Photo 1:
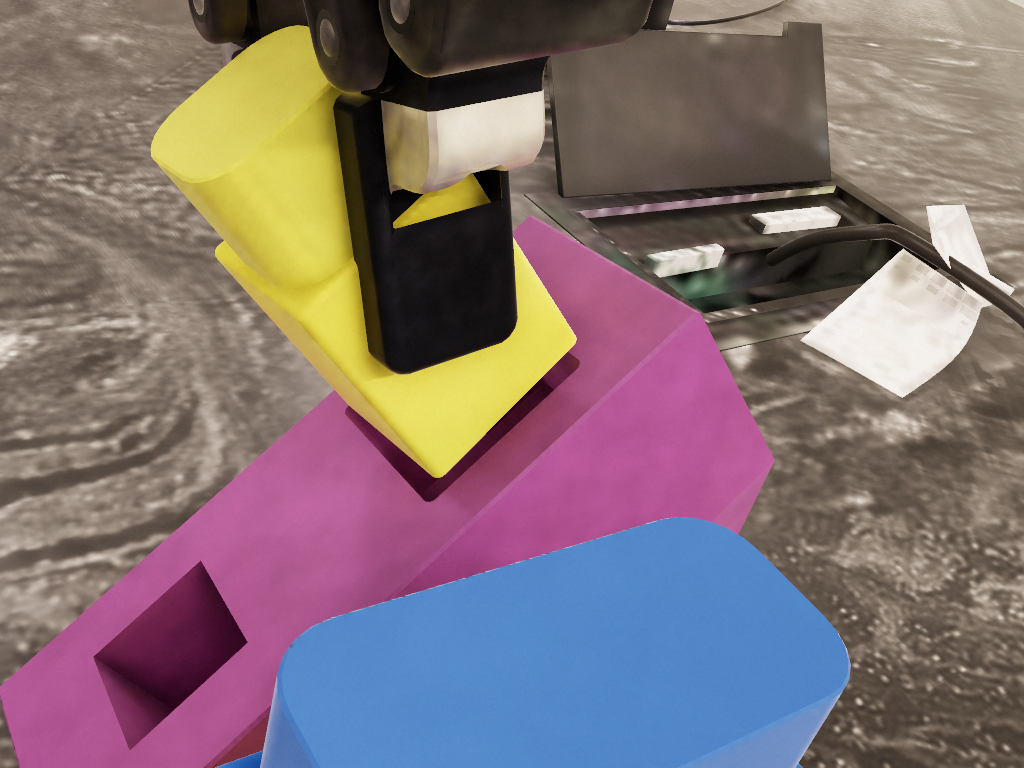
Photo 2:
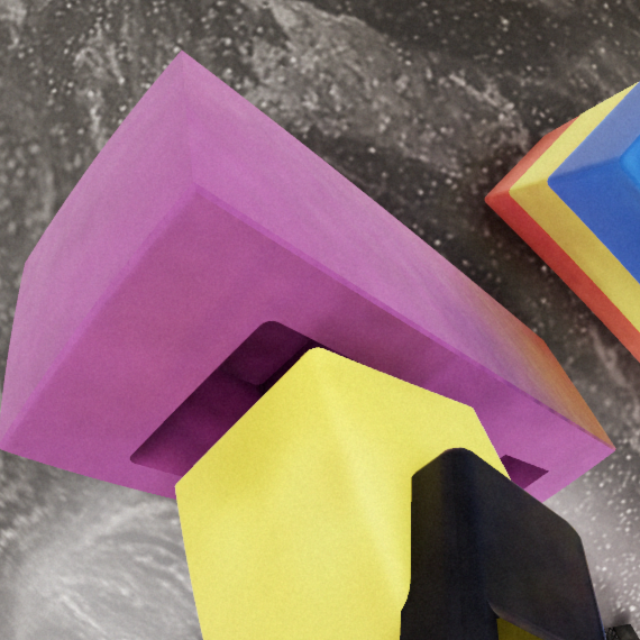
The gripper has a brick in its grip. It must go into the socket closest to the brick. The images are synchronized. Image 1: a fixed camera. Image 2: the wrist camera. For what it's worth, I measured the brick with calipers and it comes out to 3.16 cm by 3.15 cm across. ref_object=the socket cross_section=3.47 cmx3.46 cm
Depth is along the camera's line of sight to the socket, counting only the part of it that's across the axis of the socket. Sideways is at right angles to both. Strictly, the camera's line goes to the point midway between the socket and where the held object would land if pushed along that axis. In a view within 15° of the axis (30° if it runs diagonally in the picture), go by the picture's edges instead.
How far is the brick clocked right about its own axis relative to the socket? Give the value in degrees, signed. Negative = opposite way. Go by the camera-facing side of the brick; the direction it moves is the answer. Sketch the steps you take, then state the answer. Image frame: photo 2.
Across its leading end, its midline runs from (262, 504) to (407, 380)
Matched to the socket, that would run from (256, 503) to (412, 383)
So it's rolled about 4° left
Answer: -4
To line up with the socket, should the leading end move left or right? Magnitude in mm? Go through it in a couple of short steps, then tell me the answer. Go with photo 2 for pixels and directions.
Leading end at (327, 449), socket at (280, 430)
Gap along the axis ≈ 8.9 mm
Pushed straight in, it lands at (311, 400)
Its miss has a component of 37.6 px right
Scale that way ≈ 6.66 px/mm
Offset = 37.6 / 6.66 = 5.6 mm
Answer: left, 5.6 mm
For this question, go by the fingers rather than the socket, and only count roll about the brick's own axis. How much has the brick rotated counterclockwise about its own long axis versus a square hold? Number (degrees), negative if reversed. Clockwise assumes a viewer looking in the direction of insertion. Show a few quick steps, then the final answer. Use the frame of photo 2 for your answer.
Across its leading end, its midline runs from (262, 504) to (407, 380)
Square in the fingers, that would run from (261, 504) to (408, 381)
So it's rolled about 0°
Answer: 0
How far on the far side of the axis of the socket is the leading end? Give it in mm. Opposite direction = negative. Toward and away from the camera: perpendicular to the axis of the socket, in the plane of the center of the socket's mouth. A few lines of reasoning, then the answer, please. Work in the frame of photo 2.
Photo 2: leading end at (327, 449), socket at (280, 430)
Photo 1: leading end at (457, 372), socket at (456, 388)
Let g be the gap along the axis, d the offset away from photo 2's camera, and s the offset to the right in photo 2
s ≈ 5.7 mm
In photo 2 it looks 4.2 mm out along the axis: 0.83 g + 0.55 d - 0.02 s = 4.2
In photo 1 it looks 1.8 mm across the axis (right is positive): -0.85 d - 0.52 s = 1.8
Solving: g = 8.9 mm, d = -5.6 mm
Answer: -5.6
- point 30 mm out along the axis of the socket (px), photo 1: (366, 272)
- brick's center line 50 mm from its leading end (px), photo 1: (281, 143)
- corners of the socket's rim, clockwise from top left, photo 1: (342, 411), (479, 288), (583, 363), (428, 505)
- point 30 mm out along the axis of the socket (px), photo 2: (338, 615)
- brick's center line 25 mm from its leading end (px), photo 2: (388, 619)
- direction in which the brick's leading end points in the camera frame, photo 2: [-0.35, -0.66, 0.66]
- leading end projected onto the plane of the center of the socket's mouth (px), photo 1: (482, 404)
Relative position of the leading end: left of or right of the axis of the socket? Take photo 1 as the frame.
right
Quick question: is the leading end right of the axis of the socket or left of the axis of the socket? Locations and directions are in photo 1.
right
